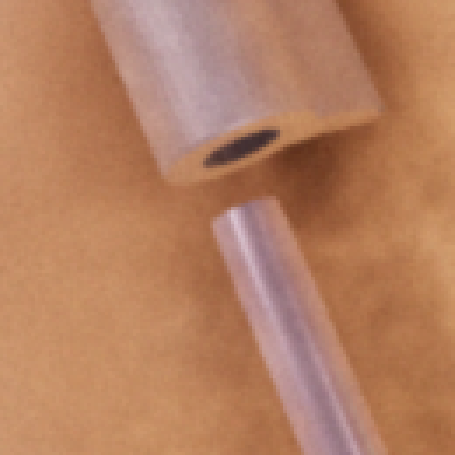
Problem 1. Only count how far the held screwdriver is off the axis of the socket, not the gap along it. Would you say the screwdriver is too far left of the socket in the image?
Yes
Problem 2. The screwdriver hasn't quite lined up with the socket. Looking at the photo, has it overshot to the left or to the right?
It has overshot to the left.
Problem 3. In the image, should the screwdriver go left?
No
